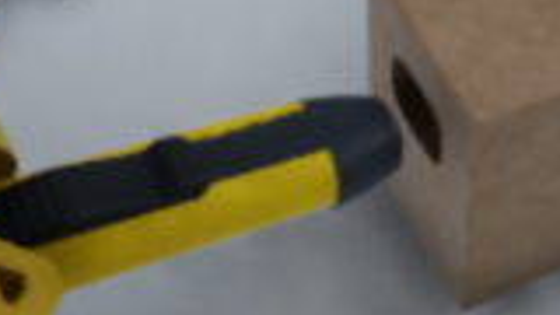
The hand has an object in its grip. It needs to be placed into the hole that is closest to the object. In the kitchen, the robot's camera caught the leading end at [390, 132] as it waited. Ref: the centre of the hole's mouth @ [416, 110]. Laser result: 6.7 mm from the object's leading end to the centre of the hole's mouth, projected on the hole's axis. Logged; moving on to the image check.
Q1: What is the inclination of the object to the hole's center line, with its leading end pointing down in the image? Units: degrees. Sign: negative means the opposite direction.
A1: +3
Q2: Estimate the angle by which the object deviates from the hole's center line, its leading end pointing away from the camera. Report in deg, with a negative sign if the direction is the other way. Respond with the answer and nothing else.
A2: +3
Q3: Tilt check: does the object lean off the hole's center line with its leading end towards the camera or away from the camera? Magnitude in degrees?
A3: 3 deg away
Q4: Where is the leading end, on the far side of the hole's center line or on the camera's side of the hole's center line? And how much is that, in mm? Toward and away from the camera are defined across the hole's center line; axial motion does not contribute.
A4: 8 mm to the camera's side
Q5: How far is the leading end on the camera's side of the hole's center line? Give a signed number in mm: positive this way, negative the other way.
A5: +8
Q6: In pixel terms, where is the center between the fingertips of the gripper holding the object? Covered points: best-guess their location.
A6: [10, 242]
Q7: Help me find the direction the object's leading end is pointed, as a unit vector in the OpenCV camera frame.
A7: [0.84, -0.27, 0.46]
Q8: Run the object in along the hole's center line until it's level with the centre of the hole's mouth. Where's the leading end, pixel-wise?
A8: [437, 115]
